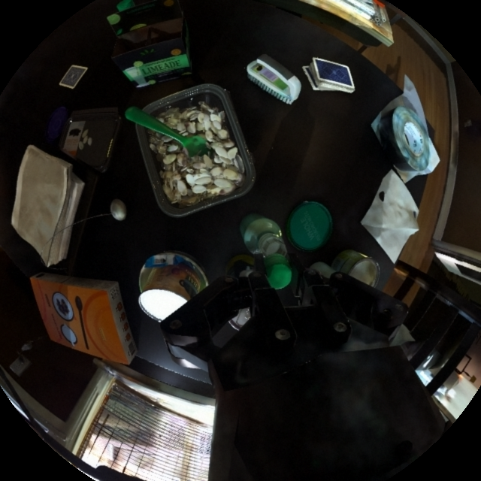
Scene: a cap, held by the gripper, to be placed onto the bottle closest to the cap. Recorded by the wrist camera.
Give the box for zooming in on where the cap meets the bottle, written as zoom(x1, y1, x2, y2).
zoom(210, 200, 310, 300)
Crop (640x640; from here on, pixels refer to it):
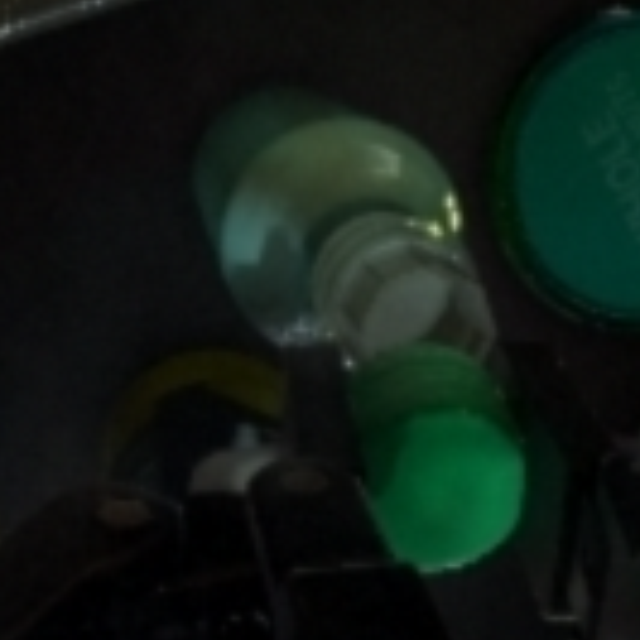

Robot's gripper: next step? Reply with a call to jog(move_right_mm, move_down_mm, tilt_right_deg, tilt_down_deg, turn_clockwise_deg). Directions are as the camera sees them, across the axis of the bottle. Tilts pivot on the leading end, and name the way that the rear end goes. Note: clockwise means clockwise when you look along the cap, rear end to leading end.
jog(2.3, -11.6, 5, -7, 0)

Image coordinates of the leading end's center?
[416, 423]

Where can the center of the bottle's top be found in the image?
[428, 334]

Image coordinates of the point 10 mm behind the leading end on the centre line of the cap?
[427, 456]

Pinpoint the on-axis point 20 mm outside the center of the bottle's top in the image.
[466, 376]

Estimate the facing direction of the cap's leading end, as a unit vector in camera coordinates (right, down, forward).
[0.02, -0.32, 0.95]

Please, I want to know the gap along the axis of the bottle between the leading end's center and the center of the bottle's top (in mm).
5

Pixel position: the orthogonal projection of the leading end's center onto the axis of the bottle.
[436, 343]

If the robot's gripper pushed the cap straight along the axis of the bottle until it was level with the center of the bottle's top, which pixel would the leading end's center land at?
[409, 412]

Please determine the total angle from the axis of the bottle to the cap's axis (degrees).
8
